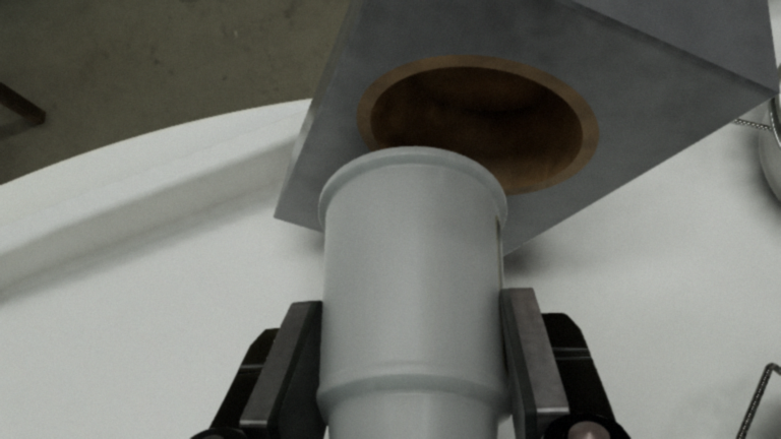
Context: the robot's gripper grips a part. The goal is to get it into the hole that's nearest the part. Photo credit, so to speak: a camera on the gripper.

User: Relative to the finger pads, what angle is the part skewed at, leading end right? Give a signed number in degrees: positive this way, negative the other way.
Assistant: 1

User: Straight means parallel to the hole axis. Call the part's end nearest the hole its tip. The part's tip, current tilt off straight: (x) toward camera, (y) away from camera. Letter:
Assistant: y

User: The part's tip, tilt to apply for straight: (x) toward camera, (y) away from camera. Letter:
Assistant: x

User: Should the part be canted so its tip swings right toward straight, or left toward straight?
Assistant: Right

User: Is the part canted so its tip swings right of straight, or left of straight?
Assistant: Left

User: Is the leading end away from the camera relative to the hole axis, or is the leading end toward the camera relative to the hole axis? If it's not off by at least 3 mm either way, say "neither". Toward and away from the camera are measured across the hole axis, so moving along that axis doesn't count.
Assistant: Away

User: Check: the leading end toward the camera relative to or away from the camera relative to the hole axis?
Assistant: Away
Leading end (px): [412, 211]
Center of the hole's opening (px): [472, 137]
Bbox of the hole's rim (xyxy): [370, 66, 582, 189]
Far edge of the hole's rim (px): [461, 187]
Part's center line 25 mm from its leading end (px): [412, 298]
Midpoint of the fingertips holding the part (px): [413, 328]
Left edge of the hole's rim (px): [370, 122]
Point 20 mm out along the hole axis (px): [461, 215]
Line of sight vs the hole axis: 56°
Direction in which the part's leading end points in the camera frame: [0.02, -0.79, 0.62]
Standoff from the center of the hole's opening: 11.9 mm
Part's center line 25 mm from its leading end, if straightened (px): [394, 306]
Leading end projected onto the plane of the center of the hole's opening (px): [419, 171]
